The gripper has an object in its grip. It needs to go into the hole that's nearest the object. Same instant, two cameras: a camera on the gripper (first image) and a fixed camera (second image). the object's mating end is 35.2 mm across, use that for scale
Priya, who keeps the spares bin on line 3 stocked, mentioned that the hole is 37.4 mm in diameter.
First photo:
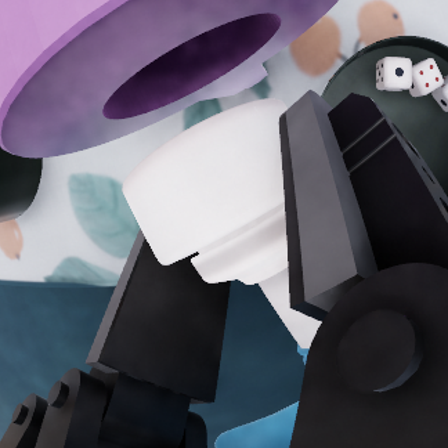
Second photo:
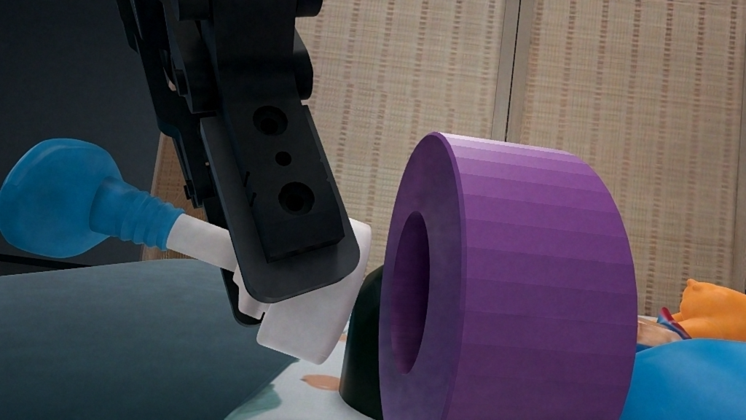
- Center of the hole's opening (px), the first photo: [195, 71]
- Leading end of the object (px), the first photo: [206, 152]
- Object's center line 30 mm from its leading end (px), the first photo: [289, 286]
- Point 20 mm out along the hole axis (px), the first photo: [248, 166]
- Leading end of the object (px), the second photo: [344, 292]
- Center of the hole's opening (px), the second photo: [406, 289]
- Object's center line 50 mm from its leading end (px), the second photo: [138, 217]
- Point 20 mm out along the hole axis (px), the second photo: [321, 281]
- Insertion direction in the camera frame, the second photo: [0.98, 0.12, 0.13]
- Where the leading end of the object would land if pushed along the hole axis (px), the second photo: [400, 297]
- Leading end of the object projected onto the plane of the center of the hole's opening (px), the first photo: [171, 89]
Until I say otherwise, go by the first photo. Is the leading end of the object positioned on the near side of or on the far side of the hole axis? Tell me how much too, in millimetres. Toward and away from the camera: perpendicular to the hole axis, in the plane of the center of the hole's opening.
Far side, 3.9 mm
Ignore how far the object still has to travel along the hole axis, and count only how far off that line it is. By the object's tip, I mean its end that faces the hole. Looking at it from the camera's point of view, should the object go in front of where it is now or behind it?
front
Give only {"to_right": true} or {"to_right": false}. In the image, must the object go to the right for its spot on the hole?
{"to_right": true}
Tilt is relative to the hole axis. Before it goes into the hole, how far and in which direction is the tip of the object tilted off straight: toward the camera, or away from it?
15° away from the camera
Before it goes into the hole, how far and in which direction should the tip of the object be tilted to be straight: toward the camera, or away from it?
15° toward the camera
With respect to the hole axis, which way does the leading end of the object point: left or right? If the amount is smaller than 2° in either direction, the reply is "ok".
ok
